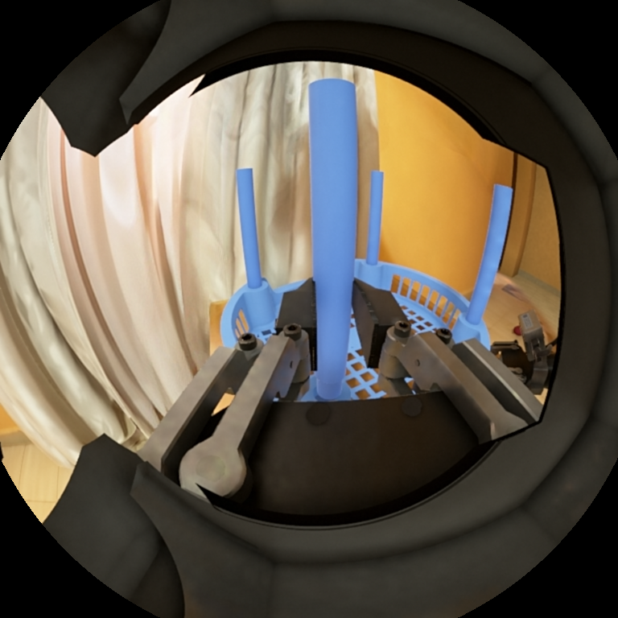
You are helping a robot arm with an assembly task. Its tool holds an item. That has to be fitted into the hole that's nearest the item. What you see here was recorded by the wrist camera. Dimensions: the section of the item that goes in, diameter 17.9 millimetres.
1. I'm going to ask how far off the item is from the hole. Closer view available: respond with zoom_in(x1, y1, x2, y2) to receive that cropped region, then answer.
zoom_in(270, 290, 400, 420)
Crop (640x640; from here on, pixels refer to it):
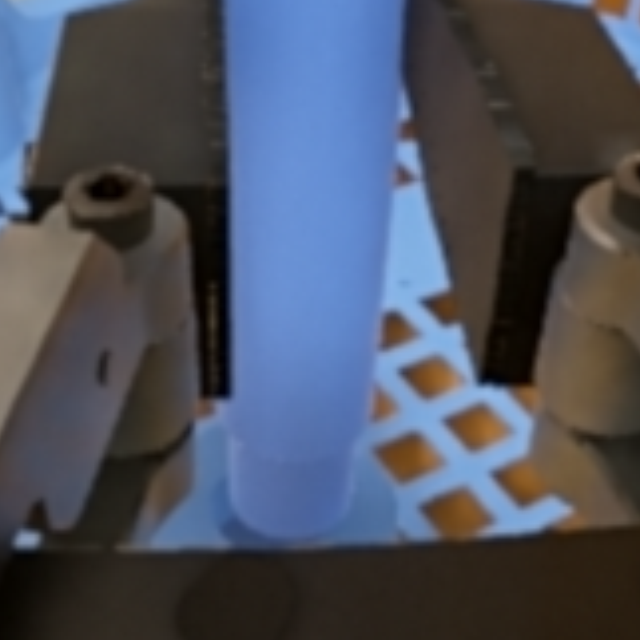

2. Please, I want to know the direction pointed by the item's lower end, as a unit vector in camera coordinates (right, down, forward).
[0.03, 0.86, 0.51]

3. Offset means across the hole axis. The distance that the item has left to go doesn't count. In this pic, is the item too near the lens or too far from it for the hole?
Too near

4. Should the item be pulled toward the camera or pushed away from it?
pushed

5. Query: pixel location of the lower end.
[290, 496]

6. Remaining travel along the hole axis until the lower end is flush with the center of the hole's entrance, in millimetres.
5.0 mm

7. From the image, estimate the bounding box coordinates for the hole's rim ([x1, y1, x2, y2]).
[209, 461, 332, 554]

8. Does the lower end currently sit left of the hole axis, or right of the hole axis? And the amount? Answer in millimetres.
Right, 2.9 mm

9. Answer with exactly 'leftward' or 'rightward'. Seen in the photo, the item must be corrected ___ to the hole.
leftward

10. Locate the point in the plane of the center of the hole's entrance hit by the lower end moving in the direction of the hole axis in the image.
[289, 516]

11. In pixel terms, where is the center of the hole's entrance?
[270, 506]

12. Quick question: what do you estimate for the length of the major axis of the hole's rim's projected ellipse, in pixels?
123 px

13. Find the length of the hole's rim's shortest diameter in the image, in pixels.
93 px
